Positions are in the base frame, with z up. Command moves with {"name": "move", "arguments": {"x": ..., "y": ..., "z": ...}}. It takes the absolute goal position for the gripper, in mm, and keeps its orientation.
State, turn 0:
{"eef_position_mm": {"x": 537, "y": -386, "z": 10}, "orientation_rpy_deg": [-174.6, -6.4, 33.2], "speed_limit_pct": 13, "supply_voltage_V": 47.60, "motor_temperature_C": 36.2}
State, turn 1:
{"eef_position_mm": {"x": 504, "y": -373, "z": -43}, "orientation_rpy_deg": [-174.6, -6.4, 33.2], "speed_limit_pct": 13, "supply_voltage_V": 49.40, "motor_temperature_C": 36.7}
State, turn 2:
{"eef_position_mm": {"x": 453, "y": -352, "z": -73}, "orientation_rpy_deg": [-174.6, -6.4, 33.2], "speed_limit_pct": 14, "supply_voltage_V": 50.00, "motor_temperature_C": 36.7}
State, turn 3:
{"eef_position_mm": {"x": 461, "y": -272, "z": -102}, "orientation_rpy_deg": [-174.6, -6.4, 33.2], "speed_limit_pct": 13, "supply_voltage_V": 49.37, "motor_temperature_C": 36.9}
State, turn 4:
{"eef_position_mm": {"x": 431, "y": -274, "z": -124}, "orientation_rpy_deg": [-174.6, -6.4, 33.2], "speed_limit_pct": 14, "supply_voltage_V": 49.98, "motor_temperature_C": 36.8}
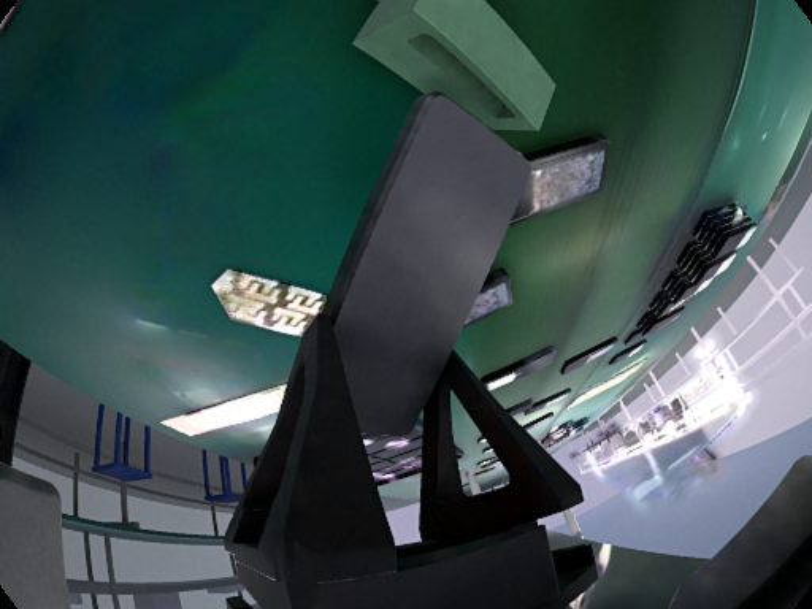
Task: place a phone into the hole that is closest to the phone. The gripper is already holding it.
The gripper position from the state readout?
{"x": 431, "y": -274, "z": -124}
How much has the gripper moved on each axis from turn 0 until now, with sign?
{"x": -106, "y": 112, "z": -134}
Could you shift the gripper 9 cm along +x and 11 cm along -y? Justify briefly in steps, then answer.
Now at {"x": 431, "y": -274, "z": -124}
Move by {"x": 90, "y": -110, "z": 0}
x: 431 + 90 = 521
y: -274 - 110 = -384
z: -124 + 0 = -124
Answer: {"name": "move", "arguments": {"x": 521, "y": -384, "z": -124}}
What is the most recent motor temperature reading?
36.8 C
